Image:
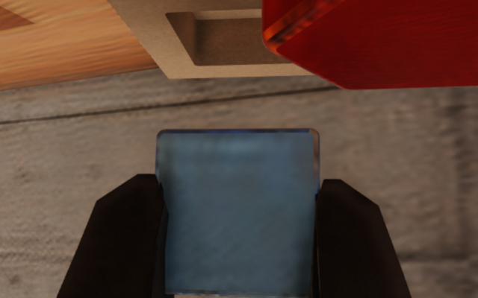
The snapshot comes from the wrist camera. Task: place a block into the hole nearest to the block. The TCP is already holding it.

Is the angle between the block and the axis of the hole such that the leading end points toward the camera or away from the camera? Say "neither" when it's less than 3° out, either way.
neither
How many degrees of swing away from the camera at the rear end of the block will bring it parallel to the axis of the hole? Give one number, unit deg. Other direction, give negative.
-1.4
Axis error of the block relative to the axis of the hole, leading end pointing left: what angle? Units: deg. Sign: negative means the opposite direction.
-0.8
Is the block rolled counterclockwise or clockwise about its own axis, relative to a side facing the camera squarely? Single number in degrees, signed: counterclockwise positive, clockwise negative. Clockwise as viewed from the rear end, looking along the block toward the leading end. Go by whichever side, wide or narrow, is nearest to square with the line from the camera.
+7.8
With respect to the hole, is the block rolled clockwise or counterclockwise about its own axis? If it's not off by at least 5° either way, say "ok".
ok
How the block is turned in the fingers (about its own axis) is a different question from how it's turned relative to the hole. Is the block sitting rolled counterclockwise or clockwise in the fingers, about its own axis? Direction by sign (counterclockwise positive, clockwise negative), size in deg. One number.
+6.4
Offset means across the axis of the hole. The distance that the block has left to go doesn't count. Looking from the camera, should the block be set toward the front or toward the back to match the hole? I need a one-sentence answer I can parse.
It should be set toward the back.
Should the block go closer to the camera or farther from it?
Farther
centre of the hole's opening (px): [254, 40]
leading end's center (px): [246, 140]
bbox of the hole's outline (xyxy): [163, 5, 335, 66]
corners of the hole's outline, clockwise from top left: [163, 12], [335, 5], [327, 62], [195, 66]
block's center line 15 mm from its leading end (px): [245, 214]
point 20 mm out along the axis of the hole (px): [254, 123]
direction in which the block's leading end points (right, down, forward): [0.02, -0.99, 0.15]
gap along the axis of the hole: 26.3 mm
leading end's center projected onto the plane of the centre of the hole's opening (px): [247, 19]
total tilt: 1.6°
